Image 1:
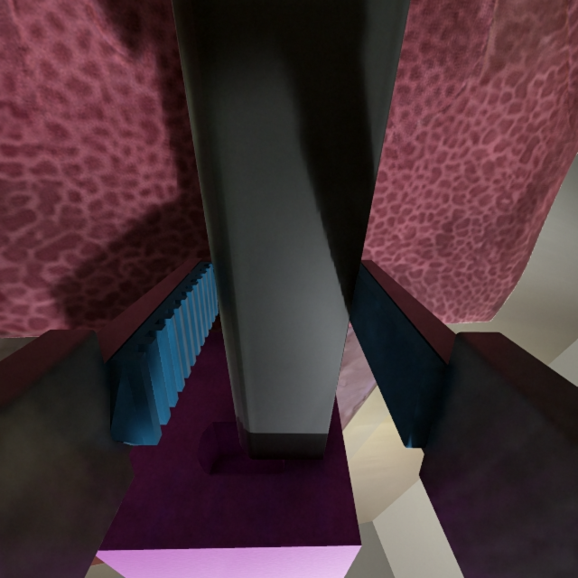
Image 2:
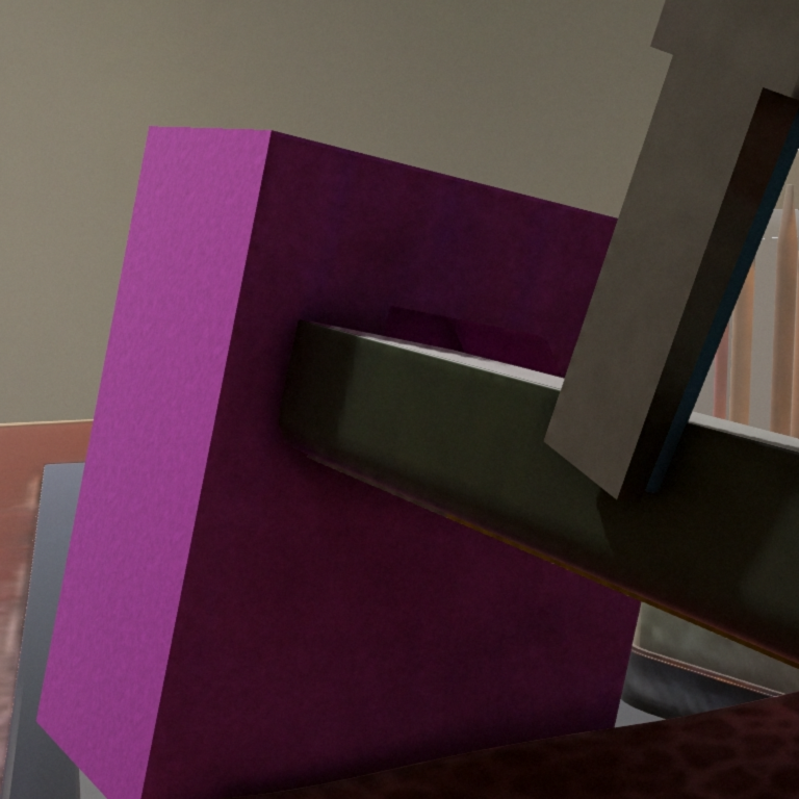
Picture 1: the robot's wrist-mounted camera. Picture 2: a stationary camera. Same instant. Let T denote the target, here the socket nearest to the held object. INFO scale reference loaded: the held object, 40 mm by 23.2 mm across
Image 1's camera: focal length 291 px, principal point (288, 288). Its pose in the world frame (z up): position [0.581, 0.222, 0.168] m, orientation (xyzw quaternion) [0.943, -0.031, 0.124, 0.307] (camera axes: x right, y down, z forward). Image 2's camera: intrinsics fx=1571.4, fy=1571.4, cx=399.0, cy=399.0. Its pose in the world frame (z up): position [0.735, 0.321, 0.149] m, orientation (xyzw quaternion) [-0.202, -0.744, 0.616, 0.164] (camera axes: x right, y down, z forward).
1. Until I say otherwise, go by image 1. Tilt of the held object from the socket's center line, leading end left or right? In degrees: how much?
0°

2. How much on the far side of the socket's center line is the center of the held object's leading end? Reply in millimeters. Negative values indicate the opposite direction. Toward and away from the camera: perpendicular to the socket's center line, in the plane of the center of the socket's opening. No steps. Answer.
2.3

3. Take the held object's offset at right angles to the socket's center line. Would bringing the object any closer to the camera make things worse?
No

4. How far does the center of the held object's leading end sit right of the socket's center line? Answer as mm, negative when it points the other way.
19.3

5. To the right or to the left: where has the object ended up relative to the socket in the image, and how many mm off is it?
To the right, 19.3 mm
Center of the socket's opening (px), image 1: (241, 446)
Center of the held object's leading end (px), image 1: (280, 435)
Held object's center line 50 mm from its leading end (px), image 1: (281, 370)
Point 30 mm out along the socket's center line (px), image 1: (236, 411)
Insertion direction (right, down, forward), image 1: [-0.02, 0.81, 0.59]
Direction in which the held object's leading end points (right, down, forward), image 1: [-0.02, 0.81, 0.58]
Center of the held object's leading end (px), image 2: (380, 400)
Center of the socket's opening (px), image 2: (470, 388)
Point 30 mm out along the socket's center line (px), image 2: (565, 415)
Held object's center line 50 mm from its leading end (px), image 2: (539, 452)
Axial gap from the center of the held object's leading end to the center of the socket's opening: 0.2 mm
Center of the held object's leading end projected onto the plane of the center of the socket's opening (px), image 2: (380, 399)
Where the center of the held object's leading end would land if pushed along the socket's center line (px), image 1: (280, 435)
